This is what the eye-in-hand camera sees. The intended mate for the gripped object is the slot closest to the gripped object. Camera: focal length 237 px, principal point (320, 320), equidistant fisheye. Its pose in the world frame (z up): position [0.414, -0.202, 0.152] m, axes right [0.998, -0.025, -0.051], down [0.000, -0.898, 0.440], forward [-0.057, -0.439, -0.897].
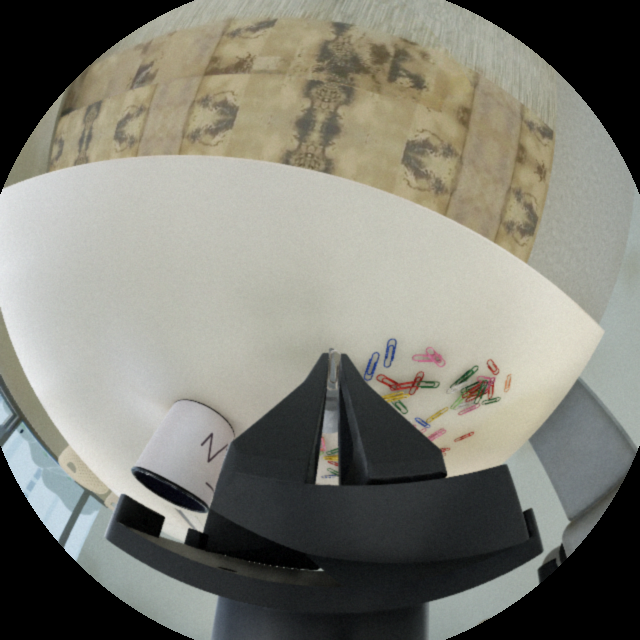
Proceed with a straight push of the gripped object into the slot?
No. Roll the gripped object 16 degrees anticlockwise, as seen from its back end. Then push it straight in.
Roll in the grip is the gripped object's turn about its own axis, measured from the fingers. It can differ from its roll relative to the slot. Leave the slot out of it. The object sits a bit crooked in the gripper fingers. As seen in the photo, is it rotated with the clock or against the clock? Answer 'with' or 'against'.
with
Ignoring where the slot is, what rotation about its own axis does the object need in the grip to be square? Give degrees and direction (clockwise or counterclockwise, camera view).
16° counterclockwise
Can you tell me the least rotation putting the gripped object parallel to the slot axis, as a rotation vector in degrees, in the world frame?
[0, 0, 1]
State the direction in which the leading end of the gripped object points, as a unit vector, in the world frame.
[-0.06, -1.00, 0.00]
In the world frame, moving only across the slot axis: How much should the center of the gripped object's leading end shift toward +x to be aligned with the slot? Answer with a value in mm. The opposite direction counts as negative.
-0.2
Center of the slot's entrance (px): (330, 399)
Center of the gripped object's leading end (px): (331, 390)
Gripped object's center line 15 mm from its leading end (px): (333, 369)
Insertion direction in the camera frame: [-0.02, 0.90, 0.44]
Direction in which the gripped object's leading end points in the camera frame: [-0.03, 0.89, 0.45]
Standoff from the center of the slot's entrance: 7.5 mm
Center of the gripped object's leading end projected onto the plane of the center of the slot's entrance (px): (331, 400)
